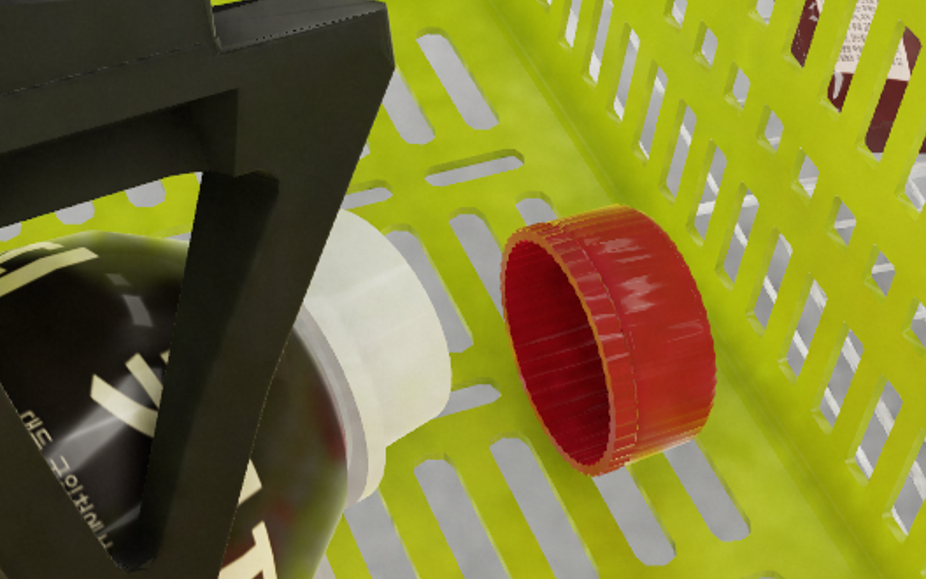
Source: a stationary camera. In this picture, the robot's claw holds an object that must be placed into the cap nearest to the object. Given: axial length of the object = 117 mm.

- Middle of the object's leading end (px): [374, 315]
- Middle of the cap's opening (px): [555, 353]
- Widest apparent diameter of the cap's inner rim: 237 px
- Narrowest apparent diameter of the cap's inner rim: 81 px
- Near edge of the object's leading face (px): [425, 291]
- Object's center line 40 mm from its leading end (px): [139, 448]
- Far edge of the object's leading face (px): [328, 337]
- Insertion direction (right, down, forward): [0.90, -0.28, 0.33]
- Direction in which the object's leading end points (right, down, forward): [0.73, -0.45, 0.51]
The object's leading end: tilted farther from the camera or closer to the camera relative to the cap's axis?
Farther
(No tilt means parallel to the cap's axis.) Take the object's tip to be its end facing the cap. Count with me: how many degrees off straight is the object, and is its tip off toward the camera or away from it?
12 degrees, away from the camera.
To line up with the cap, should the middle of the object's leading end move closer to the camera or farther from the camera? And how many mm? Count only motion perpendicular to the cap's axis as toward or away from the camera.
Farther, 5.7 mm
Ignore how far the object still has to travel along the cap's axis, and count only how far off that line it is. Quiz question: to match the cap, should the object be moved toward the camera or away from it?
Away from it
